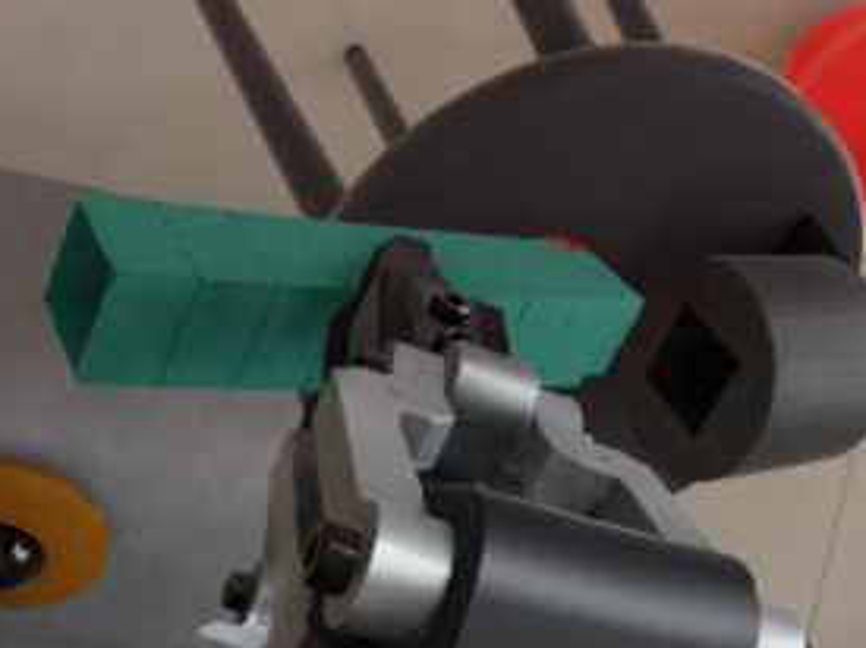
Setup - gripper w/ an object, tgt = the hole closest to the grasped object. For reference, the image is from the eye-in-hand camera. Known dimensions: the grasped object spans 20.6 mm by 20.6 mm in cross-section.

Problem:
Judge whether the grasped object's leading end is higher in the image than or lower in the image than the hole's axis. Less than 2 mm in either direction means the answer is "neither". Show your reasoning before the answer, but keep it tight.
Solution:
Leading end at (596, 313), hole at (690, 369)
Gap along the axis ≈ 26.0 mm
Pushed straight in, it lands at (689, 310)
Its miss has a component of 59.5 px toward the top of the picture
Scale that way ≈ 4.57 px/mm
Offset = 59.5 / 4.57 = 13.0 mm
=> higher
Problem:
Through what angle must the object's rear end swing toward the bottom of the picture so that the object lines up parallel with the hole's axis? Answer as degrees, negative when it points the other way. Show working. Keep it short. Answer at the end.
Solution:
Leading end at (596, 313)
50 mm back along its center line: (404, 307)
If it were straight, that would be at (379, 313)
The difference has a component of 4.3 px toward the top of the picture
At about 5.56 px/mm, that's 4.3 / 5.56 = 0.8 mm
Its rear end leans asin(0.8 / 50) = 1° that way, so its leading end points toward the bottom of the picture
=> 1
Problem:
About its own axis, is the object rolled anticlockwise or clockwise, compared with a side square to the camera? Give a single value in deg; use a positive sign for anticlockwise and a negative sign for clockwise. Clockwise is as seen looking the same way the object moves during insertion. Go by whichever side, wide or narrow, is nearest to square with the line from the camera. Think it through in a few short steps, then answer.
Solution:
Across its leading end, its midline runs from (576, 349) to (617, 275)
Square to the camera, that would run from (595, 358) to (598, 267)
So it's rolled about 35° clockwise
=> -35
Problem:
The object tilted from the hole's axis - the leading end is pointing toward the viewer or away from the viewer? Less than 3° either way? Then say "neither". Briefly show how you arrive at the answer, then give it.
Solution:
If it were straight, the object would be seen about 51° from end-on
It's seen about 42° from end-on
Its rear end leans 51 - 42 = 9° toward the viewer, so its leading end points away from the viewer
=> away
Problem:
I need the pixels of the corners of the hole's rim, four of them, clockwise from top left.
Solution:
(684, 301), (739, 362), (694, 438), (644, 375)
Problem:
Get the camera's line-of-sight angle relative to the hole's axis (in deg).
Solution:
46°
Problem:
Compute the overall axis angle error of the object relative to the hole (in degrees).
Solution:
9°
